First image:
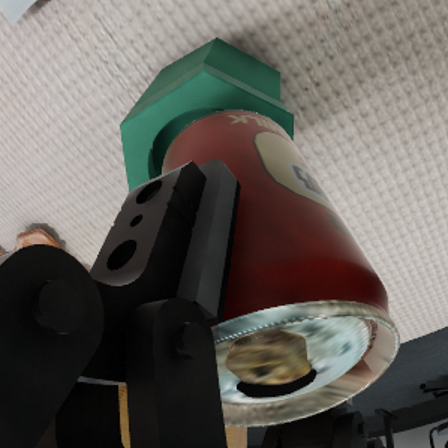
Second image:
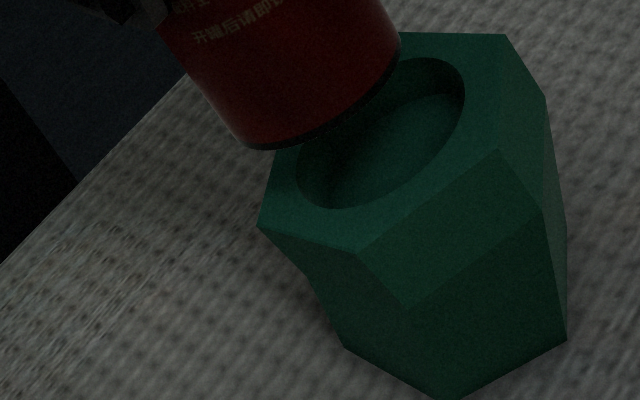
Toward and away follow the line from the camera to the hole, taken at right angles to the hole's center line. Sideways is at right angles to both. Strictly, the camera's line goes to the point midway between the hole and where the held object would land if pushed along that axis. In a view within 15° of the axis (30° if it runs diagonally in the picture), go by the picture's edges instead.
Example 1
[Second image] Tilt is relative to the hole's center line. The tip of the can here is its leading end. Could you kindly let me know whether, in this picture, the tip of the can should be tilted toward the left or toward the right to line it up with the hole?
The tip should be tilted toward the right.
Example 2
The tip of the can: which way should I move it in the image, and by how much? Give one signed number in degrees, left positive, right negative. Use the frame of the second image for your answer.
-6°
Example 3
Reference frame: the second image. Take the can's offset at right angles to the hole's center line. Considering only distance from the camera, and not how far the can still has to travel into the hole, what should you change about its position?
Move it closer to the camera
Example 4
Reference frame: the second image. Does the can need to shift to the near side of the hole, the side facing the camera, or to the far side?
near
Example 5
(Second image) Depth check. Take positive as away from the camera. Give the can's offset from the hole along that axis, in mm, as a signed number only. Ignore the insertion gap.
+8
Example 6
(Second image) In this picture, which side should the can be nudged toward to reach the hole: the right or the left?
It should be nudged toward the right.
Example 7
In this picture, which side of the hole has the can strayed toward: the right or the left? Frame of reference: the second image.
It has strayed toward the left.
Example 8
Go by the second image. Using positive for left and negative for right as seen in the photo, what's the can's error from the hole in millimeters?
+5 mm
